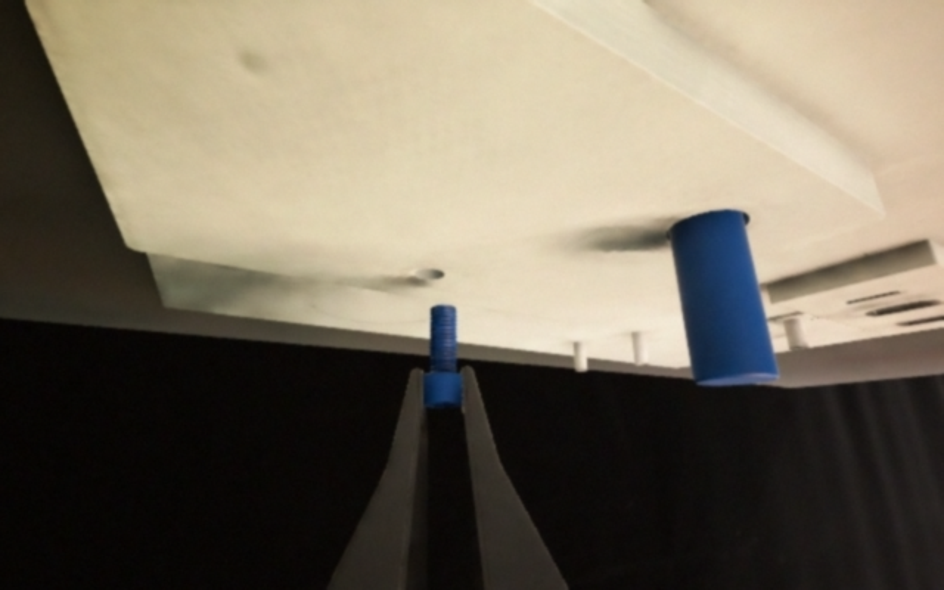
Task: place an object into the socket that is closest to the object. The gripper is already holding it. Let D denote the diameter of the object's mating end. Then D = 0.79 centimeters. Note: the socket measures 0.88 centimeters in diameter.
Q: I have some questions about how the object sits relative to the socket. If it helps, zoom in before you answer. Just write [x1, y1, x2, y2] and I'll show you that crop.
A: [360, 240, 530, 410]
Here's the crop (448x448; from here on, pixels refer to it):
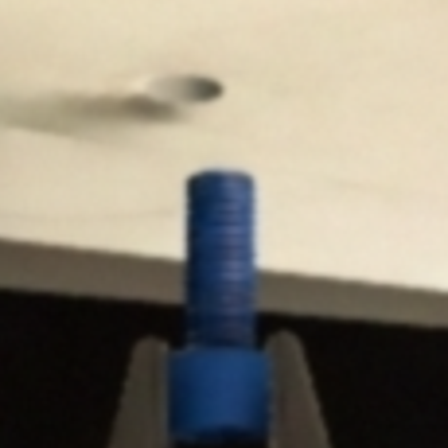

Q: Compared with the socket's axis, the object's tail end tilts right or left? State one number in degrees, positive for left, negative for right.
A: 0

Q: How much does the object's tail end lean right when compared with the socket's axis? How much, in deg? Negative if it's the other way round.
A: 0

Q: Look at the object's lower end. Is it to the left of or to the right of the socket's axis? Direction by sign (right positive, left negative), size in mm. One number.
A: 4.5

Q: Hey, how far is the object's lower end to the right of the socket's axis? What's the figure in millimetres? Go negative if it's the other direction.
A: 4.5

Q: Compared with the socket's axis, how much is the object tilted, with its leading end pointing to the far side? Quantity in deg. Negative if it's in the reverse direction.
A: 3

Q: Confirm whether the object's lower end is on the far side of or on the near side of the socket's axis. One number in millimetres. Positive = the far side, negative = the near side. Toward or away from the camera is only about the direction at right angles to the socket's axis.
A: 2.2

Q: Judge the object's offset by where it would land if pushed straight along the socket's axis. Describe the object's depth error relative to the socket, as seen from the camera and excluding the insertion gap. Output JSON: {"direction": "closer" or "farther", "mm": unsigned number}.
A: {"direction": "farther", "mm": 2.2}
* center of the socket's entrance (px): [183, 90]
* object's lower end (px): [221, 181]
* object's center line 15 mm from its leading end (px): [220, 313]
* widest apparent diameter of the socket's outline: 79 px
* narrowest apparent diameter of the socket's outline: 28 px
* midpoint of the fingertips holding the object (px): [225, 365]
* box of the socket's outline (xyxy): [144, 75, 222, 104]
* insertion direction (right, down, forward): [0.00, -0.95, 0.32]
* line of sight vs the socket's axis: 69°
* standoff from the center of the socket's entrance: 10.0 mm
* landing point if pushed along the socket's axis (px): [222, 98]
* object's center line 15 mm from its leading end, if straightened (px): [218, 314]
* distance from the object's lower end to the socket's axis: 5.0 mm
